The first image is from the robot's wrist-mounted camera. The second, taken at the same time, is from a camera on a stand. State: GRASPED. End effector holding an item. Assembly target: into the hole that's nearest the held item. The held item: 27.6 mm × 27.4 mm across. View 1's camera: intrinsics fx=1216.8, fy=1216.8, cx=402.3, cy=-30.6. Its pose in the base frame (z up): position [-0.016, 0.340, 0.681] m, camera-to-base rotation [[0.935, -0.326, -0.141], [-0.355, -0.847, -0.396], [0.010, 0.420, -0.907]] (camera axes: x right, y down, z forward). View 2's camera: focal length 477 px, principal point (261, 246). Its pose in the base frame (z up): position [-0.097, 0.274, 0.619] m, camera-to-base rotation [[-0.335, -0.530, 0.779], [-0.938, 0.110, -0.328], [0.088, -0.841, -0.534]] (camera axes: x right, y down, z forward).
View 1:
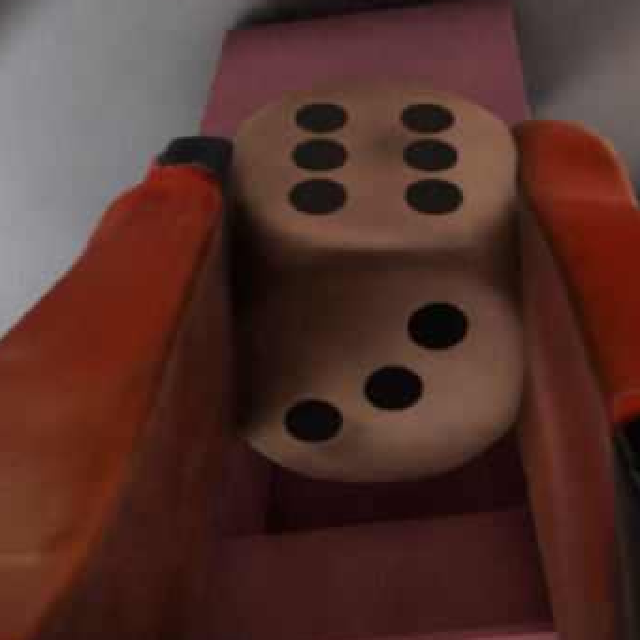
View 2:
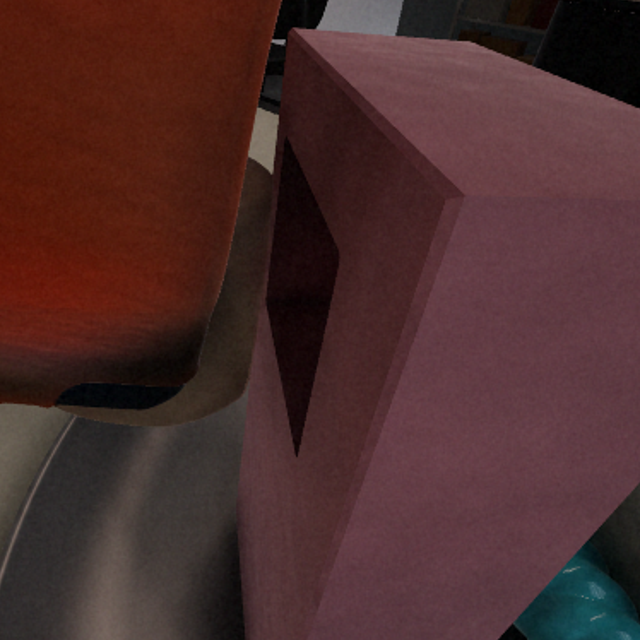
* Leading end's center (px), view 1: (370, 378)
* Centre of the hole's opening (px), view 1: (373, 406)
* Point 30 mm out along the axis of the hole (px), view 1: (327, 174)
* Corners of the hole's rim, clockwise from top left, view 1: (249, 325), (503, 296), (529, 507), (214, 540)
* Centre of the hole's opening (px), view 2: (290, 285)
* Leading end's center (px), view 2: (260, 283)
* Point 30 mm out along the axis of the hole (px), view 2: (48, 286)
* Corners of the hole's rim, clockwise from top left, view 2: (285, 133), (341, 255), (296, 461), (265, 300)
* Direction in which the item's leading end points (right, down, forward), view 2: [0.99, 0.13, 0.03]
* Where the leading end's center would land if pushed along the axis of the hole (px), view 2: (290, 283)
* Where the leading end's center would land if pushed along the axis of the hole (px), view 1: (376, 407)
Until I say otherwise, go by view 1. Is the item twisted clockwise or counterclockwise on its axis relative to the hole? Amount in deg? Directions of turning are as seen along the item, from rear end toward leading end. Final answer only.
Counterclockwise, 1°
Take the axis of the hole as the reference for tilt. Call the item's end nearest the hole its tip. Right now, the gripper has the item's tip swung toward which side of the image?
Left
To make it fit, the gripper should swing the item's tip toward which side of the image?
Right
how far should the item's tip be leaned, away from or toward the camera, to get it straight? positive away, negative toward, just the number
-4°
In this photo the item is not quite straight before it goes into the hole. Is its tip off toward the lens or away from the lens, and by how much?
Away from the lens, 4°
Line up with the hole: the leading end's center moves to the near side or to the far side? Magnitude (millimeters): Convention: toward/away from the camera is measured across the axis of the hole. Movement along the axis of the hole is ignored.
Far side, 0.2 mm
